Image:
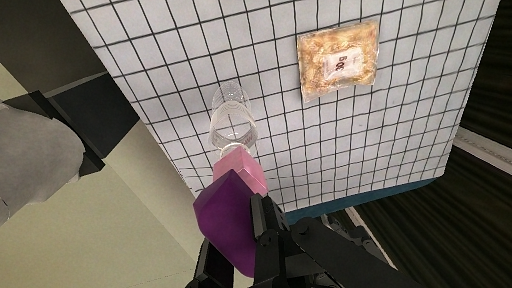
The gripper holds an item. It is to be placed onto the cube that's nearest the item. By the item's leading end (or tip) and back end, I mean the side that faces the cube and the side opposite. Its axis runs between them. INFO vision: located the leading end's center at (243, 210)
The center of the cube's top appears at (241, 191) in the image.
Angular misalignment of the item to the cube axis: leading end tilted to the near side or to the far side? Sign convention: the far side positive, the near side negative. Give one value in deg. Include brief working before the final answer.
If it were straight, the item would be seen about 51° from end-on
It's seen about 33° from end-on
Its back end leans 51 - 33 = 18° to the near side, so its leading end points to the far side
Answer: +18
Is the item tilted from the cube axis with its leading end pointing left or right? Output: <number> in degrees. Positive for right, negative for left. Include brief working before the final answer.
Leading end at (243, 210)
30 mm back along its center line: (240, 239)
If it were straight, that would be at (246, 250)
The difference has a component of 5.1 px left
At about 1.67 px/mm, that's 5.1 / 1.67 = 3.1 mm
Its back end leans asin(3.1 / 30) = 6° that way, so its leading end points right
Answer: +6
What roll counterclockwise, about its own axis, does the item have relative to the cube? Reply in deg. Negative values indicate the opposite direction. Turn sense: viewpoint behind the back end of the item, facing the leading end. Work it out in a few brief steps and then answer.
Across its leading end, its midline runs from (226, 221) to (259, 198)
Matched to the cube, that would run from (227, 222) to (259, 198)
So it's rolled about 1° clockwise
Answer: -1
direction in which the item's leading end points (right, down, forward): [-0.02, -0.24, 0.97]
